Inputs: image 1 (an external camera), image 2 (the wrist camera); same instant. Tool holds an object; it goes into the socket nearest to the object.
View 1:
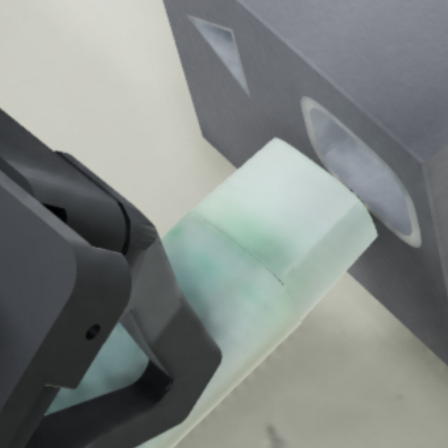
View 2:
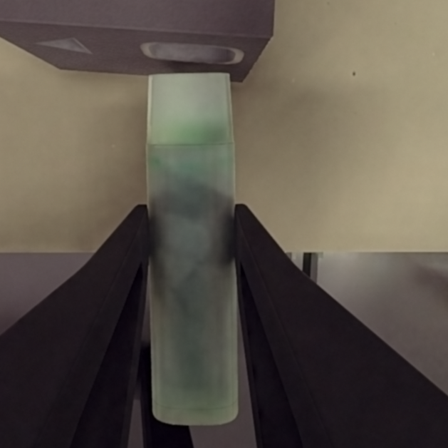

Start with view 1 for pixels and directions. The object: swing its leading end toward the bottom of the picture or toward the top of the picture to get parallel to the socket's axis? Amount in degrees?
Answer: 8° down
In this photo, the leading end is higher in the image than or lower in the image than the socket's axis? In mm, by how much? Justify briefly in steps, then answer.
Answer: Leading end at (325, 187), socket at (360, 171)
Gap along the axis ≈ 7.3 mm
Pushed straight in, it lands at (357, 163)
Its miss has a component of 8.4 px toward the top of the picture
Scale that way ≈ 5.7 px/mm
Offset = 8.4 / 5.7 = 1.5 mm
Final answer: 1.5 mm higher
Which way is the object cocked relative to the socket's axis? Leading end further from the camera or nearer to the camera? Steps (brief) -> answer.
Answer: Leading end at (325, 187)
30 mm back along its center line: (205, 305)
If it were straight, that would be at (190, 286)
The difference has a component of 1.6 px further from the camera
At about 1.35 px/mm, that's 1.6 / 1.35 = 1.2 mm
Its rear end leans asin(1.2 / 30) = 2° that way, so its leading end points nearer to the camera
Final answer: nearer
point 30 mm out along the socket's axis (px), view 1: (227, 270)
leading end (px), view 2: (189, 75)
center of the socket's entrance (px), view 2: (192, 54)
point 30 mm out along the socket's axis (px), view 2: (184, 149)
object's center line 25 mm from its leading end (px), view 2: (190, 157)
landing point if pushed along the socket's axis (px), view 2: (191, 52)
